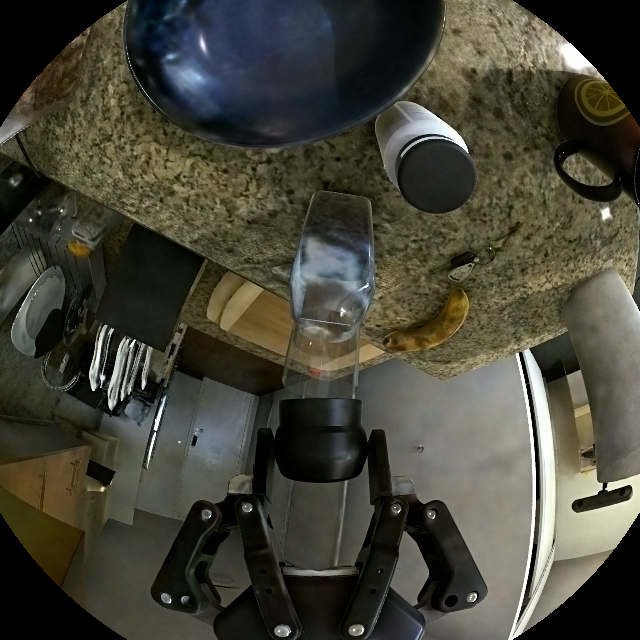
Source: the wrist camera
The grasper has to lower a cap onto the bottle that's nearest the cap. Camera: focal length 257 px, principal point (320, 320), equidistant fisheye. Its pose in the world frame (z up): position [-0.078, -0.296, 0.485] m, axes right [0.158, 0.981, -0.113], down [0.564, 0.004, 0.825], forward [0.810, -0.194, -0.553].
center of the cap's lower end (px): (320, 402)
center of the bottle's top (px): (319, 388)
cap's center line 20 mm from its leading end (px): (320, 436)
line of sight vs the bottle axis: 72°
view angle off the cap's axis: 85°
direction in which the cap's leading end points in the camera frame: [0.00, -0.92, 0.39]
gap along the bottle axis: 8 mm
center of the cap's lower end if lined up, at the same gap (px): (317, 401)
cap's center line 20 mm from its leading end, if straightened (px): (316, 436)
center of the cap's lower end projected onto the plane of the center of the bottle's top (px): (322, 389)

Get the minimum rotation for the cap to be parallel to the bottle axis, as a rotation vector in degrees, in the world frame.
[5, -12, 0]

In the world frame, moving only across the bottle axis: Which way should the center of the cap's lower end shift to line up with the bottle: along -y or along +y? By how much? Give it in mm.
2 mm -y

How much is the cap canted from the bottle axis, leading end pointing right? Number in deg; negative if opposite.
-7

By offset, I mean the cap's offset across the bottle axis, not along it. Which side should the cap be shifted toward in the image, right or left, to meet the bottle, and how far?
Left, 2 mm

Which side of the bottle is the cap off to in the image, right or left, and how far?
Right, 2 mm

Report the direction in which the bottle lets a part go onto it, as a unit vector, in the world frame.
[0.00, 0.00, -1.00]

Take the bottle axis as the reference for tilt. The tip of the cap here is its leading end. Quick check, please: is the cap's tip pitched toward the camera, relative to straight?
Yes

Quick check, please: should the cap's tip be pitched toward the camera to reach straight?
No
